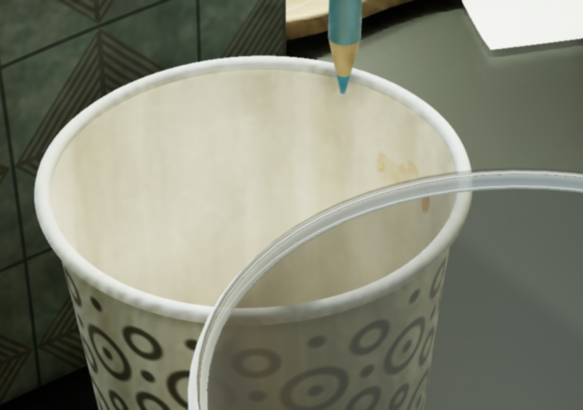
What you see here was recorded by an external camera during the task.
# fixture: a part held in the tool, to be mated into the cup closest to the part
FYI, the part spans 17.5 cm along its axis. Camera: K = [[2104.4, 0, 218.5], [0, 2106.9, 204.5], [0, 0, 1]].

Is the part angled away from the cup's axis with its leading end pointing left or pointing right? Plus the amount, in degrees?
1.4° left

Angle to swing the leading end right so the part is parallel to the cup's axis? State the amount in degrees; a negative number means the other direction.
+1.4

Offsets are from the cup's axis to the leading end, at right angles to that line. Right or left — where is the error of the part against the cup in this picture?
Right

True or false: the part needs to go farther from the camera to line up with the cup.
False

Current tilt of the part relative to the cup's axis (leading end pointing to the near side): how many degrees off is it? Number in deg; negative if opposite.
+0.4

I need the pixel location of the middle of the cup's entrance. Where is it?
(252, 174)

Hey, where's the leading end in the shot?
(342, 93)

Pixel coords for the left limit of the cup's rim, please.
(48, 177)

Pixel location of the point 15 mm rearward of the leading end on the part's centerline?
(344, 33)

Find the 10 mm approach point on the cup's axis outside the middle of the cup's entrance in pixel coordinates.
(251, 134)

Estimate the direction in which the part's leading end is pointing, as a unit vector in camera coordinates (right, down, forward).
[0.01, 0.80, 0.60]

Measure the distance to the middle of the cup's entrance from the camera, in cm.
43.0 cm

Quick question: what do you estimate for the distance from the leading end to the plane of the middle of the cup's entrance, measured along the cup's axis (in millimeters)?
1

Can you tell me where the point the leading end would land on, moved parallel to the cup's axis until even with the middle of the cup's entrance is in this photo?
(342, 96)
